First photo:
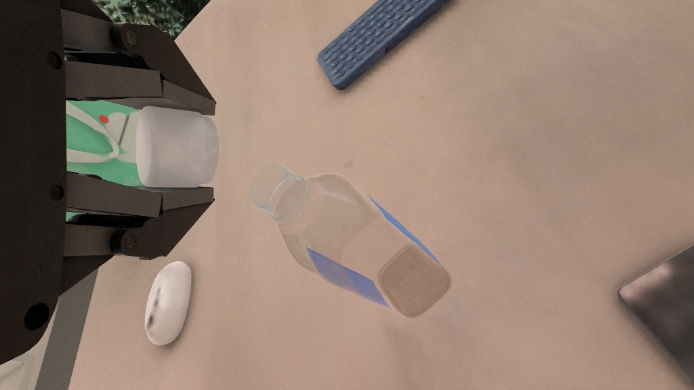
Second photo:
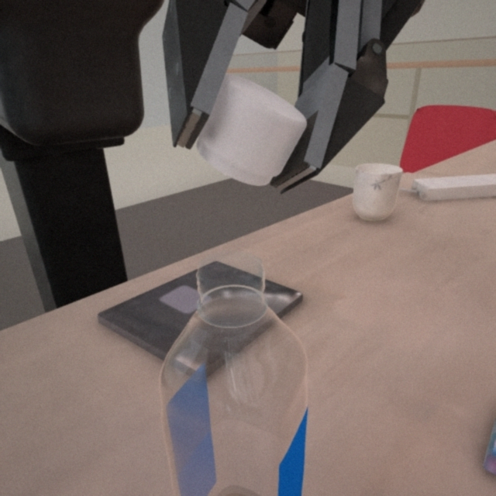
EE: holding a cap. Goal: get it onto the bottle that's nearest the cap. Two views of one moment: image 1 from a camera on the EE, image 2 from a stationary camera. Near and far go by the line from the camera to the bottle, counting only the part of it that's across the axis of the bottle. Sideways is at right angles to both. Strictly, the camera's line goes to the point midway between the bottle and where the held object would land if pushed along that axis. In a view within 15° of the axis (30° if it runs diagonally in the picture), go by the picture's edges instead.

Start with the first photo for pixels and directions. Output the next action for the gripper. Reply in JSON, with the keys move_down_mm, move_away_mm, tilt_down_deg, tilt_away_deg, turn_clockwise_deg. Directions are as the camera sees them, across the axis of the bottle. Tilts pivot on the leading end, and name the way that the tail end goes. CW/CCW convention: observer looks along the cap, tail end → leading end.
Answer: {"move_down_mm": -1.8, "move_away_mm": 5.1, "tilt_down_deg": -29, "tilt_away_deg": -3, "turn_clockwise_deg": 0}
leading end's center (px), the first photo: (206, 150)
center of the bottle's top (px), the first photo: (268, 185)
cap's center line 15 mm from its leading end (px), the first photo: (169, 148)
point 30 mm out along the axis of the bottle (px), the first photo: (224, 156)
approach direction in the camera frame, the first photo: [0.53, 0.43, 0.73]
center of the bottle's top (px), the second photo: (230, 269)
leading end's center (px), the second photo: (233, 162)
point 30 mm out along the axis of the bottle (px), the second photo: (227, 196)
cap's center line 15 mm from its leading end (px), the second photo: (253, 123)
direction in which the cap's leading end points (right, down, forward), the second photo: [-0.45, 0.74, 0.50]
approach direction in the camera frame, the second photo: [0.02, 0.90, 0.43]
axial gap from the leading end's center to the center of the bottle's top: 40.9 mm
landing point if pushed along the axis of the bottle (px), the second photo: (237, 264)
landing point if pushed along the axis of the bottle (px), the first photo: (271, 191)

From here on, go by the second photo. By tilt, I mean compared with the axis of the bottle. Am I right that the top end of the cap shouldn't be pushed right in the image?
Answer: Yes

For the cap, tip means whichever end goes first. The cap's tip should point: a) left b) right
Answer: b
